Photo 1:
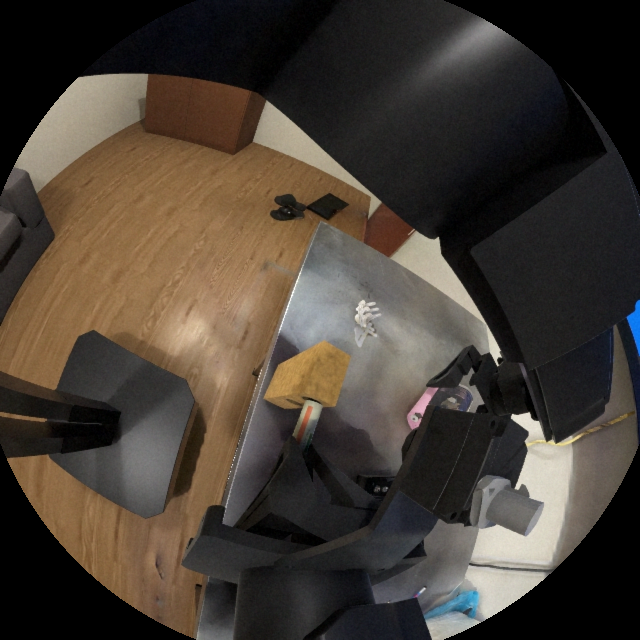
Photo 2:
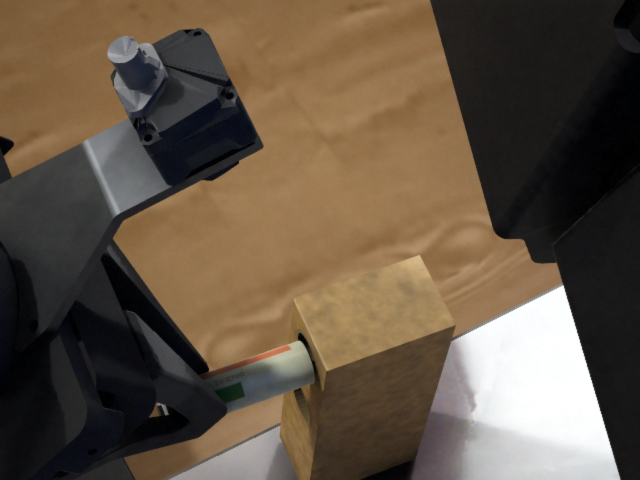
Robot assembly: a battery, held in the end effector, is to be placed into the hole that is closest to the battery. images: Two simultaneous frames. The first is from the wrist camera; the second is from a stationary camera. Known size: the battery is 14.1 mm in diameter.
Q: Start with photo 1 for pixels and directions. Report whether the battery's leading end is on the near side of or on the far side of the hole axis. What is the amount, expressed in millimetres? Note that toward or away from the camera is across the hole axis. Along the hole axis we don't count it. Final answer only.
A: Far side, 0.1 mm

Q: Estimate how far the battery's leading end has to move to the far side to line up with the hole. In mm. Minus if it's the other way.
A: -0.1

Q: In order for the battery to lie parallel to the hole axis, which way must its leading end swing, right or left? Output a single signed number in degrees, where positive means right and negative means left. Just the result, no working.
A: 0.6
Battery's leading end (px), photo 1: (314, 402)
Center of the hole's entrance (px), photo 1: (311, 400)
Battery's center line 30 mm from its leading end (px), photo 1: (301, 438)
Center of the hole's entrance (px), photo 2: (307, 355)
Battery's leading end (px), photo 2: (308, 361)
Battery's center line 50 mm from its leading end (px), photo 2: (158, 413)
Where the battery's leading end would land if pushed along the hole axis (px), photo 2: (310, 360)
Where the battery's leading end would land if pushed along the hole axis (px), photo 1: (314, 401)

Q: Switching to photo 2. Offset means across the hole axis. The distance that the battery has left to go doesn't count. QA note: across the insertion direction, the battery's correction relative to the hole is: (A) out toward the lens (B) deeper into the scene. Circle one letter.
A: B
